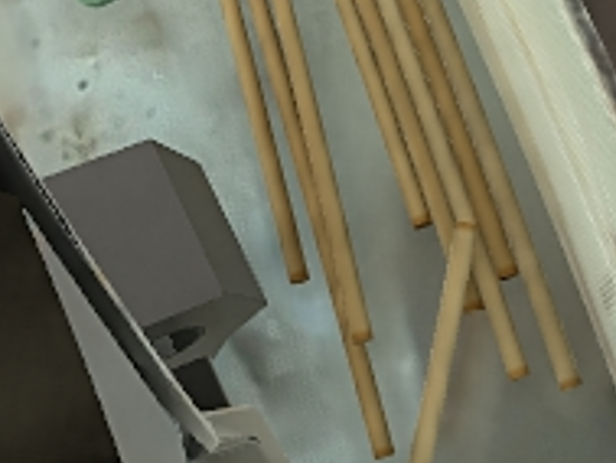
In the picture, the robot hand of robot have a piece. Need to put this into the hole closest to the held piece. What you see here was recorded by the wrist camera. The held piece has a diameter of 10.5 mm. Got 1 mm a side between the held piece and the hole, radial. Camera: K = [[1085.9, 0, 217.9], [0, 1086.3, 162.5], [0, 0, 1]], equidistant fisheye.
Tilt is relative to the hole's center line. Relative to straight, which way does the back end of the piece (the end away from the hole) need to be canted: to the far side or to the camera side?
Camera side
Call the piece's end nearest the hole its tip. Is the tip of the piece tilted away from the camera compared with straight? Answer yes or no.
no
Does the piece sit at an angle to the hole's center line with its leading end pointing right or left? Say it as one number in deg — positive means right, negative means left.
0.0
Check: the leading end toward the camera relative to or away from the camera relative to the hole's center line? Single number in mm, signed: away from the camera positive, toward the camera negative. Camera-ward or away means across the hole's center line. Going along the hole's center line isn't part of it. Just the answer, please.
-8.9
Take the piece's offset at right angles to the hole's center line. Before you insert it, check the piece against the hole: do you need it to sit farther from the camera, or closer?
Farther
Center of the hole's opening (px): (160, 349)
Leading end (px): (172, 372)
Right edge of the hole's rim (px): (201, 331)
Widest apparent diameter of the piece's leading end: 81 px
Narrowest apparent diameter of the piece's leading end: 6 px
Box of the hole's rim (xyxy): [119, 328, 200, 369]
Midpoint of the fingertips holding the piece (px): (188, 415)
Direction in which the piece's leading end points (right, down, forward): [-0.42, -0.88, 0.23]
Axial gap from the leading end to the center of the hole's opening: 5.6 mm
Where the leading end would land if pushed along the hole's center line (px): (154, 334)
